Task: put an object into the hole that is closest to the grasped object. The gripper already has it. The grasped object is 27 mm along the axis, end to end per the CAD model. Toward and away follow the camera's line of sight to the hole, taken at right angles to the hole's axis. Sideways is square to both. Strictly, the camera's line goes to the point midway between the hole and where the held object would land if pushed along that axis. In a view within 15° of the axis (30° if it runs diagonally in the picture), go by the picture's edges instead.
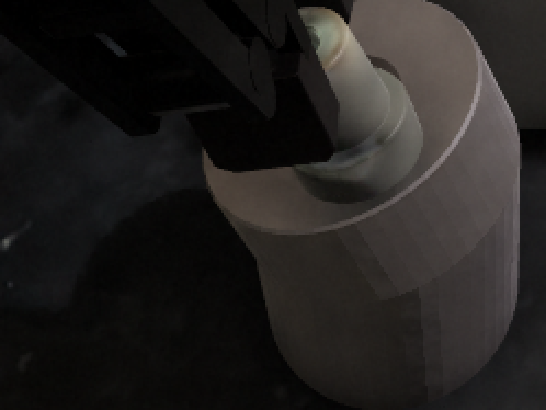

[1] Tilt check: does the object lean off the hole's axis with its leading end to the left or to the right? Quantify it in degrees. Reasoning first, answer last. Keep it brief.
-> Leading end at (359, 152)
20 mm back along its center line: (321, 62)
If it were straight, that would be at (307, 66)
The difference has a component of 14.4 px to the right
At about 6.91 px/mm, that's 14.4 / 6.91 = 2.1 mm
Its back end leans asin(2.1 / 20) = 6° that way, so its leading end points to the left
Final answer: Left, 6°
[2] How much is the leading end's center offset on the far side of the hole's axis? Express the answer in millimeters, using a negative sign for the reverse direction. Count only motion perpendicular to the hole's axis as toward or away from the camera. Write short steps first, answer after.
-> Leading end at (359, 152), hole at (338, 105)
Gap along the axis ≈ 3.0 mm
Pushed straight in, it lands at (366, 164)
Its miss has a component of 64.9 px nearer to the camera
Scale that way ≈ 4.29 px/mm
Offset = 64.9 / 4.29 = 15.1 mm
Final answer: -15.1
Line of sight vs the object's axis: 44°
